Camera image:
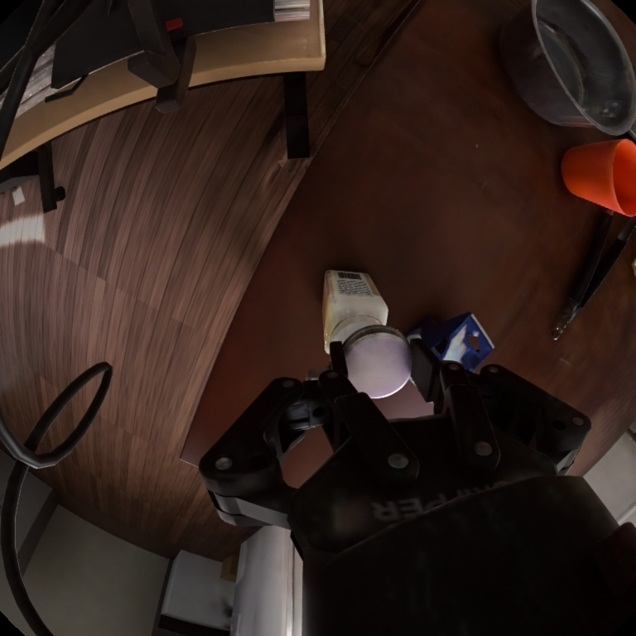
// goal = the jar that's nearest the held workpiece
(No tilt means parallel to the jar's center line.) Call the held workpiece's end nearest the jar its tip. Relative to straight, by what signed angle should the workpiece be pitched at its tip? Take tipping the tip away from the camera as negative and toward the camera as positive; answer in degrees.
+6°
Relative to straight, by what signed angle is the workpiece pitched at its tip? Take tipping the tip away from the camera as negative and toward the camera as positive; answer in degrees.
-6°
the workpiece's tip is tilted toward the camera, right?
no
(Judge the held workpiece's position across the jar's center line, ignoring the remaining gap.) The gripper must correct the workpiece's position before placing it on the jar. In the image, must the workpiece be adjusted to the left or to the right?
To the left
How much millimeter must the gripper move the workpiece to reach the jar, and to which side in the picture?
6 mm to the left
